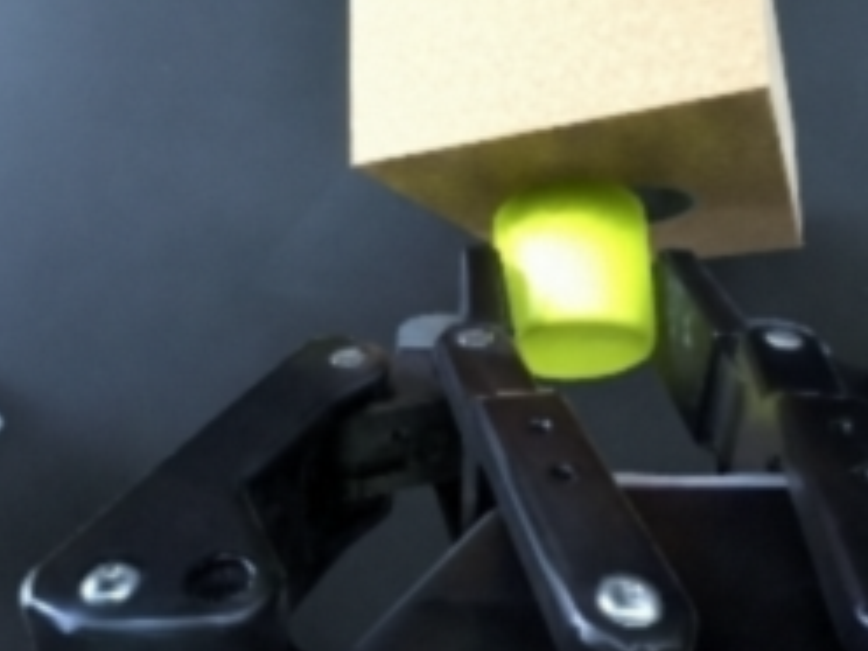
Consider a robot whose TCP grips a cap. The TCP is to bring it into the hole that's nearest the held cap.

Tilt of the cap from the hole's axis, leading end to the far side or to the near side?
Far side
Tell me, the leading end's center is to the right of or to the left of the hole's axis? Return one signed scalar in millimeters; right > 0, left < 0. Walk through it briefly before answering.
Leading end at (568, 221), hole at (619, 209)
Gap along the axis ≈ 5.8 mm
Pushed straight in, it lands at (567, 193)
Its miss has a component of 51.0 px left
Scale that way ≈ 4.74 px/mm
Offset = 51.0 / 4.74 = 10.8 mm
=> -10.8
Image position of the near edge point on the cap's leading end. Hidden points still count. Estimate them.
(563, 178)
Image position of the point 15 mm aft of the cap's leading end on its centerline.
(572, 285)
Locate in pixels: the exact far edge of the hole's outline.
(618, 227)
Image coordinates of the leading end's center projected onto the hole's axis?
(620, 235)
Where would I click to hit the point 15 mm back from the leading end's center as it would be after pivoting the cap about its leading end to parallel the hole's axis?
(572, 292)
